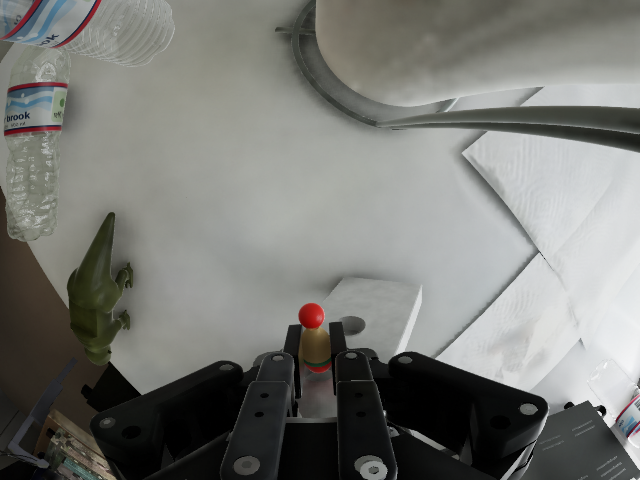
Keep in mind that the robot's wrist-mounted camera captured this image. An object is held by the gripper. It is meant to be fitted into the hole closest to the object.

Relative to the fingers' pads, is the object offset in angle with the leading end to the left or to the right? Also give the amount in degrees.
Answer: 2° right
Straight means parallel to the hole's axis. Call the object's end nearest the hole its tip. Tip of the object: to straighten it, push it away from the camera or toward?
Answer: Toward
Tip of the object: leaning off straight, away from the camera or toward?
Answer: Away
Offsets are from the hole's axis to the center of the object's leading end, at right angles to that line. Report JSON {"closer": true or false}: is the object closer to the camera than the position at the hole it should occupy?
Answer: {"closer": true}
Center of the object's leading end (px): [319, 364]
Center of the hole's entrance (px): [320, 367]
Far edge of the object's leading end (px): [317, 354]
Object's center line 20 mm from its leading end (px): [315, 338]
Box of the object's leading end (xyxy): [306, 354, 332, 374]
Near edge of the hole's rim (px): [322, 381]
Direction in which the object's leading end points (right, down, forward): [0.10, 0.87, 0.48]
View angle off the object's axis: 38°
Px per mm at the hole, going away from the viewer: 1.3
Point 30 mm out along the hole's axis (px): [312, 323]
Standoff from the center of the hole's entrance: 5.7 mm
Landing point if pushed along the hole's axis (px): [320, 372]
